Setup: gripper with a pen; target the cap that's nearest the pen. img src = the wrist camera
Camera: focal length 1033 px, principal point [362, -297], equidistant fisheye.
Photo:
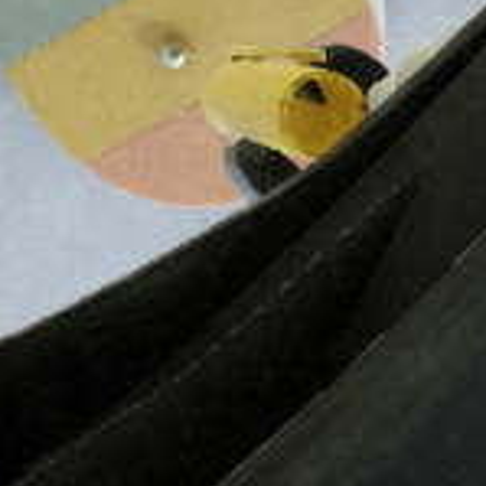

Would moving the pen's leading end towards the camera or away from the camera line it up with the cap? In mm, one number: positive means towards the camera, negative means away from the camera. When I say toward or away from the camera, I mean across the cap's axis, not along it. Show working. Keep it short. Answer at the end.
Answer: Leading end at [363, 108], cap at [323, 115]
Gap along the axis ≈ 6.6 mm
Pushed straight in, it lands at [344, 105]
Its miss has a component of 18.3 px away from the camera
Scale that way ≈ 8.13 px/mm
Offset = 18.3 / 8.13 = 2.3 mm
Answer: 2.3
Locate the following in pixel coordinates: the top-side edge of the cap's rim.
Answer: [330, 76]
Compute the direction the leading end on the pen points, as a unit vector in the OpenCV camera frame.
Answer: [-0.49, 0.49, 0.72]
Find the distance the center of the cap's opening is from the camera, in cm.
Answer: 12.3 cm
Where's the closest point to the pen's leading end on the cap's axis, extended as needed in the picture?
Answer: [342, 118]
